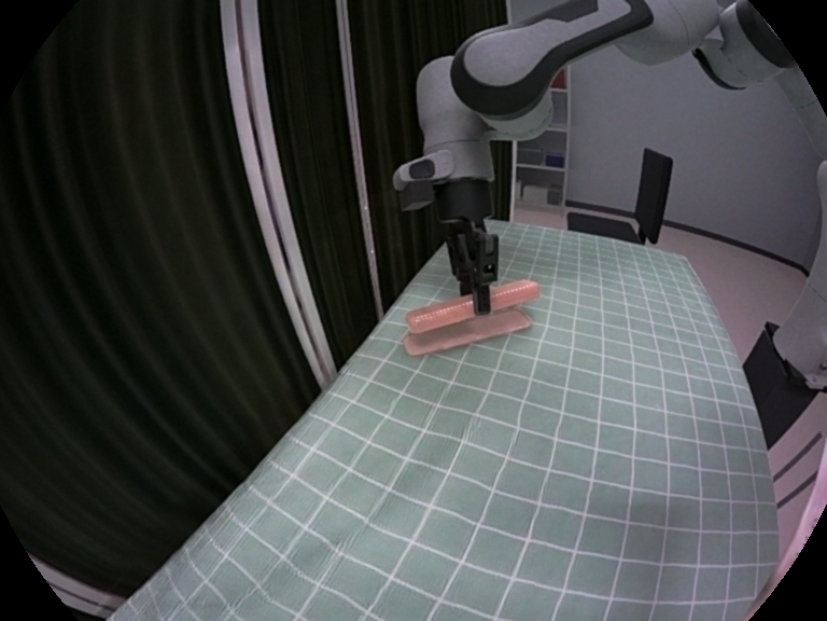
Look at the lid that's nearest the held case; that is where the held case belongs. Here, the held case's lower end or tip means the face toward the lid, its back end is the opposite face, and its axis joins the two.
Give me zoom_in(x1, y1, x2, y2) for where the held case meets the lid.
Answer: zoom_in(300, 170, 580, 450)
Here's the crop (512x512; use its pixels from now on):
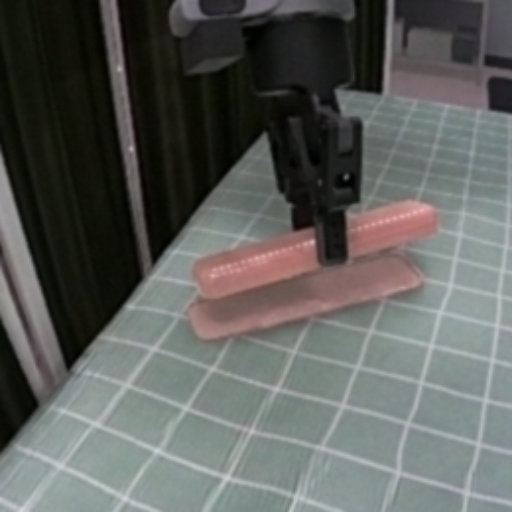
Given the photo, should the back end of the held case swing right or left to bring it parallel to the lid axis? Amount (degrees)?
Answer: Right, 13°
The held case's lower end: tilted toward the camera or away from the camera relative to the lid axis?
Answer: Toward
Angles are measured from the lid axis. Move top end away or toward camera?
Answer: toward
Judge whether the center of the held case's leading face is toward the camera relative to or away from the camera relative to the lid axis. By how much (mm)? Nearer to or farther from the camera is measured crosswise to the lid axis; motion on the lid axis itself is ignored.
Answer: Unclear from this view: somewhere between 8.0 mm toward and 3.0 mm away. A closer look or another angle would help.
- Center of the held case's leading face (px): (322, 258)
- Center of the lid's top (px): (310, 290)
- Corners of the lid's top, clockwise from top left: (182, 301), (399, 248), (429, 280), (198, 342)
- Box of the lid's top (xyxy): [182, 248, 429, 342]
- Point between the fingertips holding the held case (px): (319, 250)
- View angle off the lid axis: 51°
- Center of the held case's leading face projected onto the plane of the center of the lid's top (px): (320, 294)
